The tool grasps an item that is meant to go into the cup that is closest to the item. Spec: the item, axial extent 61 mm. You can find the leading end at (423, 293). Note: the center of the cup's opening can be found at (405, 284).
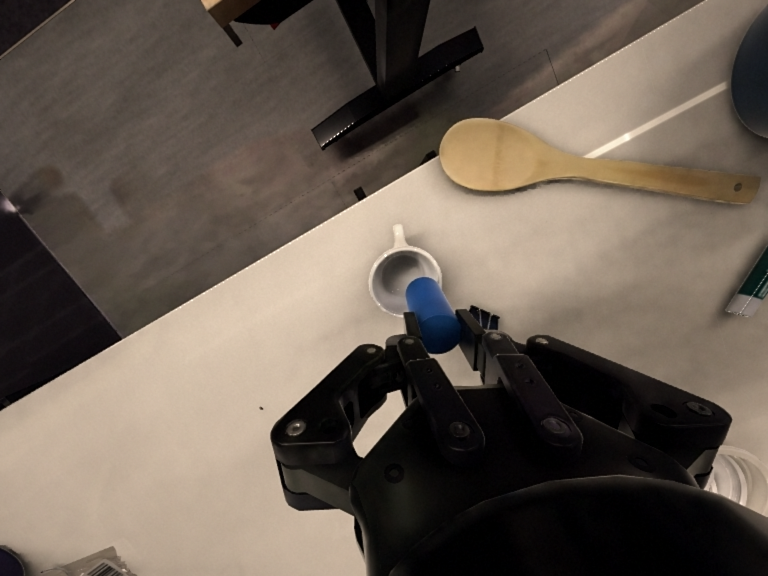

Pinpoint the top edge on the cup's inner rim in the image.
(406, 250)

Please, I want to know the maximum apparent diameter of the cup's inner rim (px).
67

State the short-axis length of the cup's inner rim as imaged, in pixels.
64

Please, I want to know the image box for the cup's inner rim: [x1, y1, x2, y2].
[372, 251, 439, 315]

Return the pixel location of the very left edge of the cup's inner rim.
(372, 284)

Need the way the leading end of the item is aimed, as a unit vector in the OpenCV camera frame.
[-0.02, -0.40, 0.92]

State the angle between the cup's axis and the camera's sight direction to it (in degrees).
13.1

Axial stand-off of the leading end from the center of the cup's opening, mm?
Unclear when looking along the axis: probably 0 to 12 mm. A side view would help.

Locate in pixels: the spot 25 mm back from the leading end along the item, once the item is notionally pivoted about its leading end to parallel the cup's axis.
(428, 301)

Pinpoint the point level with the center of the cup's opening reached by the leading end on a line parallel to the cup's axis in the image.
(421, 291)

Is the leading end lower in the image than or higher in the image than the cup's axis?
lower

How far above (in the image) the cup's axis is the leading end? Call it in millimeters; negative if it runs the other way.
-5.8

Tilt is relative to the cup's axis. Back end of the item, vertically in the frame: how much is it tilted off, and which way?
10.6°, down

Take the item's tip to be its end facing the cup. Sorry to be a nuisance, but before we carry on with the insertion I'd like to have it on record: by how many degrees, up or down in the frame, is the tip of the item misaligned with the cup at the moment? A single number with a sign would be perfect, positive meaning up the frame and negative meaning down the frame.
+10.6°

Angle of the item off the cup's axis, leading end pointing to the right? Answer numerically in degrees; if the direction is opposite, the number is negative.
-0.9

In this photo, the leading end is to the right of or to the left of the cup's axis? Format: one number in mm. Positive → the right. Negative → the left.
13.5

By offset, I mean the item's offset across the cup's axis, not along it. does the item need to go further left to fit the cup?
yes
